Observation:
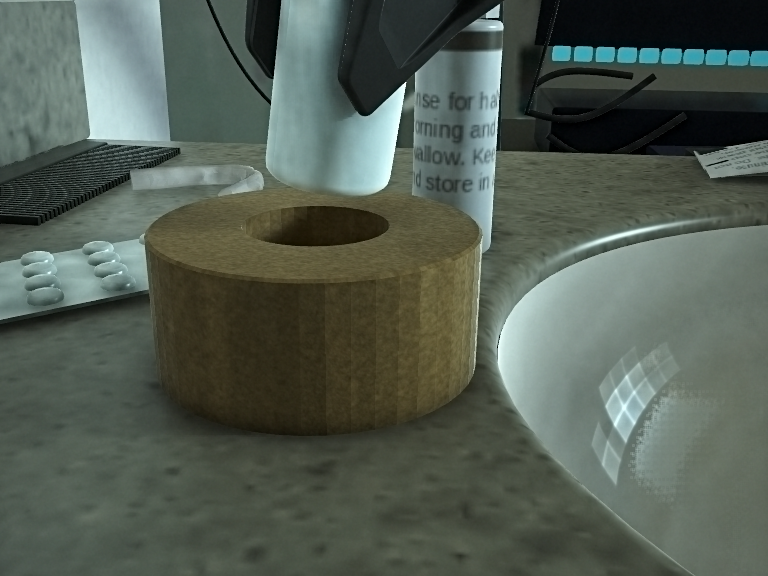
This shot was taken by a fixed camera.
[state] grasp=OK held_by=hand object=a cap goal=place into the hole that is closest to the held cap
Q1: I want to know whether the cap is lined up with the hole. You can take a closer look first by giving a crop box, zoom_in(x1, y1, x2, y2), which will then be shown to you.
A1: zoom_in(160, 20, 490, 350)
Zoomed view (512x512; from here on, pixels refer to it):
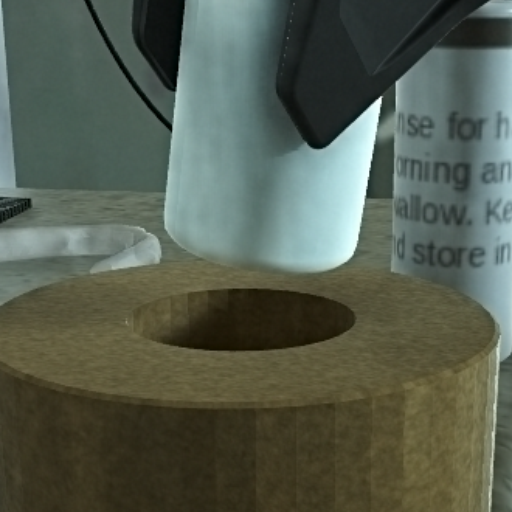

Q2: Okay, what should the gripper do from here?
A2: Swing the cap's upper end 8° to the left and 6° further from the camera, pivoting on its bottom. Move the cap 2.8 mm to the left and 8.5 mm nearer to the camera. Then push it straight in.

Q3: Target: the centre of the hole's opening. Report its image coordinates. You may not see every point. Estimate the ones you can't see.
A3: (242, 317)

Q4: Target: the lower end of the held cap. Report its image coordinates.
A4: (259, 244)

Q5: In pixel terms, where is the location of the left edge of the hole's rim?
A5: (126, 318)

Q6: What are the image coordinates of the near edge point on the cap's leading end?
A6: (258, 276)

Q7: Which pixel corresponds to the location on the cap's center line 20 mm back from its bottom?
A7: (276, 116)

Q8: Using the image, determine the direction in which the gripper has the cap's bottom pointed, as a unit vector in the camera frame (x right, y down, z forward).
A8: [-0.16, 0.89, 0.42]

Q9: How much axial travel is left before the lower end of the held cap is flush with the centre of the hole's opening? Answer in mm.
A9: 9.3 mm

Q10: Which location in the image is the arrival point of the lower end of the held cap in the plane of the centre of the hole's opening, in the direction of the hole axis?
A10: (259, 302)

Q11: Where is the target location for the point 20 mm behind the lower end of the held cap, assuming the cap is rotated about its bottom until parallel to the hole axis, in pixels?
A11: (257, 112)

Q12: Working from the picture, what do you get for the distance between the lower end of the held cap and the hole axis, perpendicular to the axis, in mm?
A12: 8.9 mm
